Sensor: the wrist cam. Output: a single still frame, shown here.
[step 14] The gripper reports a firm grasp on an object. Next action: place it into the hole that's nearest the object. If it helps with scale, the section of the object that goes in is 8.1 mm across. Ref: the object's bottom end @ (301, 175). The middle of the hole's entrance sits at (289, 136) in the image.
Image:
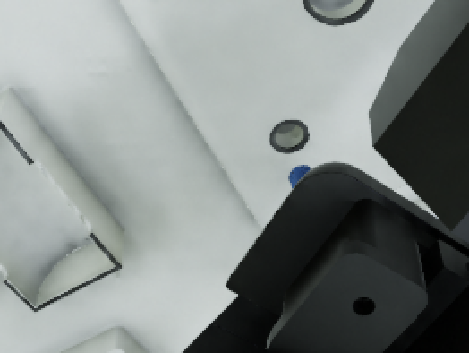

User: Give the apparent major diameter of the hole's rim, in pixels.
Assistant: 29

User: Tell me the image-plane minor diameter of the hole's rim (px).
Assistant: 24

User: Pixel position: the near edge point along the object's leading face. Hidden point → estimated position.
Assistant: (297, 165)

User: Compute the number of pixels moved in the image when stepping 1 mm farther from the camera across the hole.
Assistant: 2.7

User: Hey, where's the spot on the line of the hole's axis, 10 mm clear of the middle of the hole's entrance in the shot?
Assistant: (295, 153)

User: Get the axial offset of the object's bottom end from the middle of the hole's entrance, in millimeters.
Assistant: 13.8

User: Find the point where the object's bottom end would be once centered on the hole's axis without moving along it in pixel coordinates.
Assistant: (298, 160)

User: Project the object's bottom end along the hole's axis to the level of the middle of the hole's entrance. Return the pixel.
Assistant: (292, 151)

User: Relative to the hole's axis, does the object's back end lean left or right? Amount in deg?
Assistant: Unclear from this view: probably between 20° left and 10° right. I'd look again from closer, or from another side.

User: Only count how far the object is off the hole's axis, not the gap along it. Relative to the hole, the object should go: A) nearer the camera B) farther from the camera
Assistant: A

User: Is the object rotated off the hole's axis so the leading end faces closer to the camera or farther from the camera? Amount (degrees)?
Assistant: Unclear from this view: somewhere between 17° closer and 13° farther. A closer look or another angle would help.
